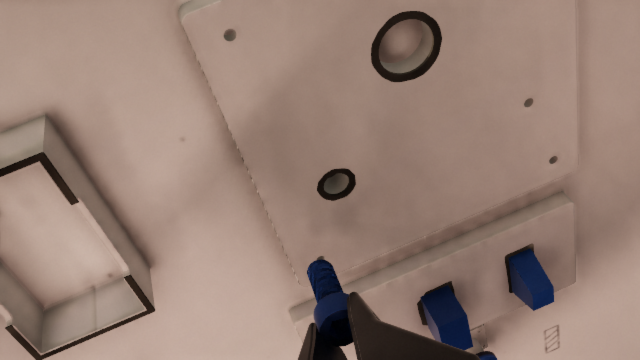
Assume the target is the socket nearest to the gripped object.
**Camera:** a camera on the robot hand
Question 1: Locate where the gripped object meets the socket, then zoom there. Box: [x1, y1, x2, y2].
[180, 80, 460, 360]
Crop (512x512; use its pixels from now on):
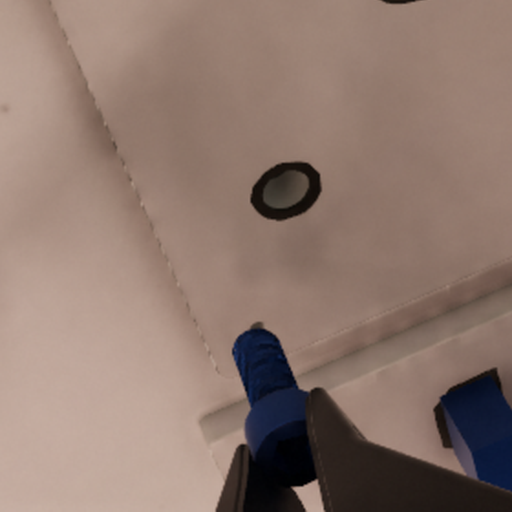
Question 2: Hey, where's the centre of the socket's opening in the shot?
(286, 191)
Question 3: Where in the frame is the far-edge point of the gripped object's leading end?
(265, 365)
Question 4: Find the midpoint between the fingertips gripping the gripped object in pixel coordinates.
(305, 444)
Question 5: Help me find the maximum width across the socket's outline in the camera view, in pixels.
50
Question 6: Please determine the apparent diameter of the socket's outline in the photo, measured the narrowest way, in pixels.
38
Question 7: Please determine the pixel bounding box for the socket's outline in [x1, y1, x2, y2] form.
[262, 170, 310, 211]
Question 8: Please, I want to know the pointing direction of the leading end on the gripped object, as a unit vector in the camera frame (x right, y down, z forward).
[-0.22, -0.44, 0.87]
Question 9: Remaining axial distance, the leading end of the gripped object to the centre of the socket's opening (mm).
19.2 mm
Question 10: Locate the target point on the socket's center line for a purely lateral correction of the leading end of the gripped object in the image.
(323, 258)
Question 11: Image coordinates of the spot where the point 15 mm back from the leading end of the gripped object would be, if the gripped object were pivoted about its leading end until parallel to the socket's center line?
(283, 411)
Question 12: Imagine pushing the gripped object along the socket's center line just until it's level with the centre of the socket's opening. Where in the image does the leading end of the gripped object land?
(225, 277)
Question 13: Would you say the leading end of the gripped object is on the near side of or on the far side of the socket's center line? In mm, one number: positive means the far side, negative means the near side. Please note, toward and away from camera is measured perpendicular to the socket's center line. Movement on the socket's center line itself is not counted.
12.2
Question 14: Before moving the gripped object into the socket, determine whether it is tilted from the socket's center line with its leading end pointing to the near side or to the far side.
far side
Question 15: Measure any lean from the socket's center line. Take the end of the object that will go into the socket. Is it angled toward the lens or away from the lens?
Away from the lens
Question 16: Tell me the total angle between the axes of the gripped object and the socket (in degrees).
10
